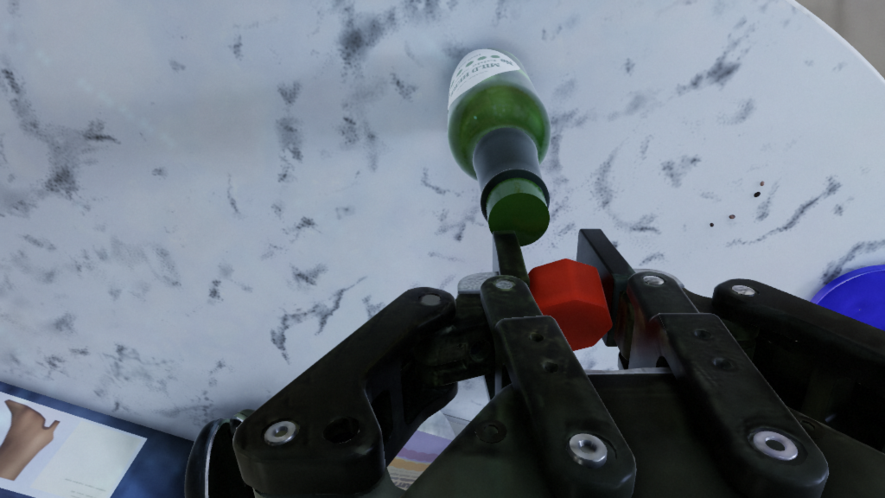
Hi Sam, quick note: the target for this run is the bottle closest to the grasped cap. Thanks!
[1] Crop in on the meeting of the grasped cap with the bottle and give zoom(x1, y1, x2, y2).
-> zoom(450, 180, 650, 380)
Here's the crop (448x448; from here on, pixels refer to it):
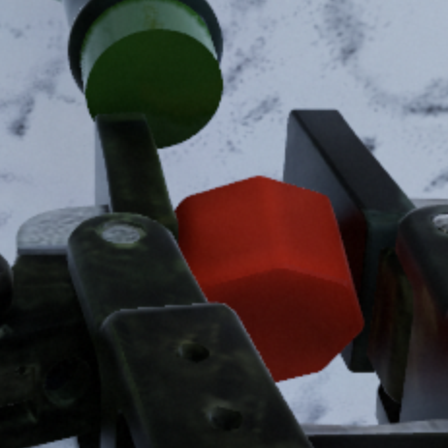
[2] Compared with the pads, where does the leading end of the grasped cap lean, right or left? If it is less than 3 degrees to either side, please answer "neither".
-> neither
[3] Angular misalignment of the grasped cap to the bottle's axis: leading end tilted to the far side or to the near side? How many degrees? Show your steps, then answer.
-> If it were straight, the grasped cap would be seen about 38° from end-on
It's seen about 48° from end-on
Its rear end leans 48 - 38 = 10° to the far side, so its leading end points to the near side
Final answer: near side, 10 degrees
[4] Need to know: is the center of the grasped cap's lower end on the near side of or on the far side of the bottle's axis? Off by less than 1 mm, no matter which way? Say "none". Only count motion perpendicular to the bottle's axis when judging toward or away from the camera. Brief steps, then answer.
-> Leading end at (245, 243), bottle at (154, 91)
Gap along the axis ≈ 26.9 mm
Pushed straight on, it lands at (212, 137)
Its miss has a component of 59.6 px to the far side
Scale that way ≈ 5.79 px/mm
Offset = 59.6 / 5.79 = 10.3 mm
Final answer: far side
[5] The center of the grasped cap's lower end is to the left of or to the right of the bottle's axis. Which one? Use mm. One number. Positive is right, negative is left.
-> +6.5
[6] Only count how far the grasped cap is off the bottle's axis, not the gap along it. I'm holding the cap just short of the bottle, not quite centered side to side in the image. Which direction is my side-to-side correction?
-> Leftward.
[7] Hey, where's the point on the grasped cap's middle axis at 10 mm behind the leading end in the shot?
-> (259, 303)
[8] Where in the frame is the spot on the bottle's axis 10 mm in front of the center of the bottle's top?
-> (162, 125)
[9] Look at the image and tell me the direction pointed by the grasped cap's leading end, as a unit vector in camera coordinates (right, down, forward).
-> [0.00, -0.67, 0.74]
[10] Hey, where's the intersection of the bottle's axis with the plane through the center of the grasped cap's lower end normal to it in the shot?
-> (178, 193)
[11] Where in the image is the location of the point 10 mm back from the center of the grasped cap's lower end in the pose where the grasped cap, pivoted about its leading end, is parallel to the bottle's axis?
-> (260, 292)
